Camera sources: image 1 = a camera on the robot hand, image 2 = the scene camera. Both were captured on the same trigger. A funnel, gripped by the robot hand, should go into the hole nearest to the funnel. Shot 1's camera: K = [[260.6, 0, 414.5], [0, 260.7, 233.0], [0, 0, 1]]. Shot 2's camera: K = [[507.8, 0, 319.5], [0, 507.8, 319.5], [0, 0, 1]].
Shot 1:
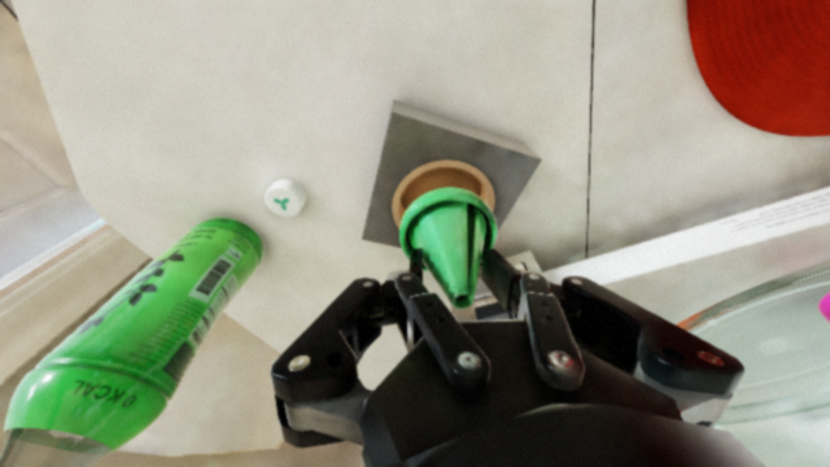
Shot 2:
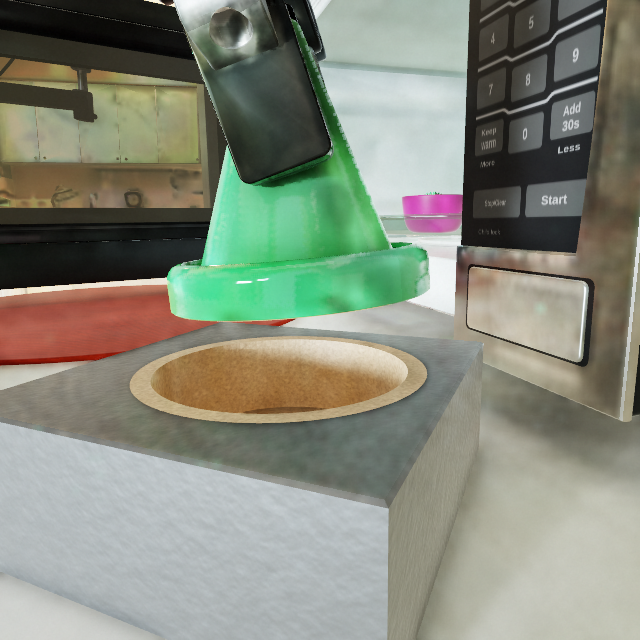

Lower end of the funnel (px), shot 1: (446, 230)
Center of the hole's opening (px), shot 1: (443, 209)
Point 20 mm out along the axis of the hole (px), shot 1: (446, 223)
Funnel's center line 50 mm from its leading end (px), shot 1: (456, 276)
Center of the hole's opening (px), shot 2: (281, 367)
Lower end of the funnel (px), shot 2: (301, 296)
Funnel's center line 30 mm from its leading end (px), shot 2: (290, 185)
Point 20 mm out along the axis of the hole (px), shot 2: (279, 298)
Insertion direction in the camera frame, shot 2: [0.02, 0.98, 0.19]
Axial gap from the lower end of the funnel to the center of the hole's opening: 20.3 mm
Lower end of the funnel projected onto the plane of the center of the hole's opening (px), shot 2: (303, 367)
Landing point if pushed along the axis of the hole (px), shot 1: (443, 215)
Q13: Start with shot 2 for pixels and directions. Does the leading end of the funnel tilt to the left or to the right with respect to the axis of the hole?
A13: Right
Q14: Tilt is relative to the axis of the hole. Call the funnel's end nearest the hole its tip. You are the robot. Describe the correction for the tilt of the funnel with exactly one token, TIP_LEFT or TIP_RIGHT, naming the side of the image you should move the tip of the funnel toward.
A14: TIP_LEFT
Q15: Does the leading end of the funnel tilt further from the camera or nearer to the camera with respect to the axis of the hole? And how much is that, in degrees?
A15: Nearer, 1 degree
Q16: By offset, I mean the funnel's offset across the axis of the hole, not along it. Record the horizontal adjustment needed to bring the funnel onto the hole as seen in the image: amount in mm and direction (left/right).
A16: 6.2 mm left
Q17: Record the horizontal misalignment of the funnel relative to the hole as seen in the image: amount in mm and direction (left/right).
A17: 6.2 mm right
